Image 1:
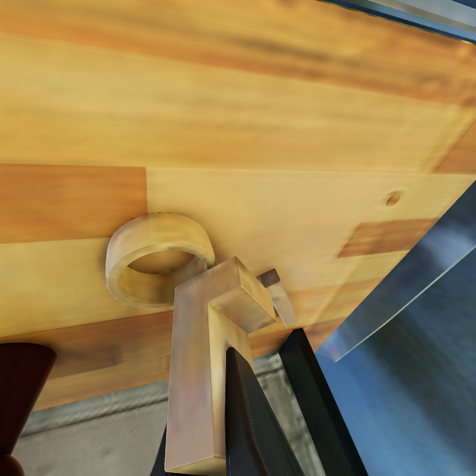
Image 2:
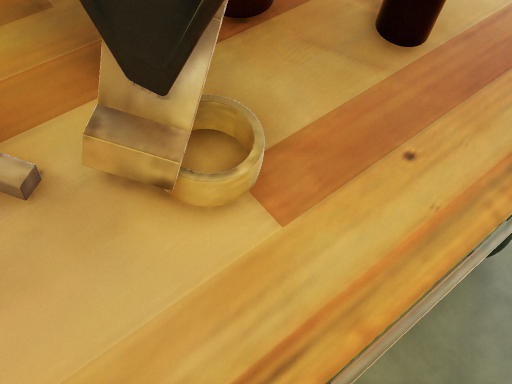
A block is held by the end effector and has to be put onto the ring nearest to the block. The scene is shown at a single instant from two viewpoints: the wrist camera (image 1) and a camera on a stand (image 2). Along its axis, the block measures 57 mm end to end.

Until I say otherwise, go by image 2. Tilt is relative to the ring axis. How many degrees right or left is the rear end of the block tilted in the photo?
11° right.
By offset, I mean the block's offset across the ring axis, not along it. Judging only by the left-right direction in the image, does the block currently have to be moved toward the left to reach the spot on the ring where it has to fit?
No
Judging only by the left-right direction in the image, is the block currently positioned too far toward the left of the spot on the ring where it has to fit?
Yes
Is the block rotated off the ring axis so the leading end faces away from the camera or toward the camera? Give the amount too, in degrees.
Toward, 3°
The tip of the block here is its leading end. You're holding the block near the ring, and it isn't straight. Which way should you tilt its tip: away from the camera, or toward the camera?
away
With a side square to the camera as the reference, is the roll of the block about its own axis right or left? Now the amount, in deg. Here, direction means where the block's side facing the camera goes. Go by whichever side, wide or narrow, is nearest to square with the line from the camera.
Left, 8°
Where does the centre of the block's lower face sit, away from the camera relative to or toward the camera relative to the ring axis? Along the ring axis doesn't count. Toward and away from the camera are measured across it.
Toward
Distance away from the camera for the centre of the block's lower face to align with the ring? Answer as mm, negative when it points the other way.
+7.7
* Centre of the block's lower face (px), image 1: [224, 289]
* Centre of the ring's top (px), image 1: [165, 279]
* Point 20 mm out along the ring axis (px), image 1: [172, 327]
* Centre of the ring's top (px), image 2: [208, 135]
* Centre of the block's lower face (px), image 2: [139, 146]
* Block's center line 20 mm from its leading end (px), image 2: [146, 104]
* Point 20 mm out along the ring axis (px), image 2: [210, 95]
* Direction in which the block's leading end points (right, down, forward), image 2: [-0.29, 0.58, 0.76]
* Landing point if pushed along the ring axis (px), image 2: [140, 153]
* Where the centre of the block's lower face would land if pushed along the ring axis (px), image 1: [222, 282]
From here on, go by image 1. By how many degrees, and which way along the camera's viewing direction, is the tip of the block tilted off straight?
6° away from the camera
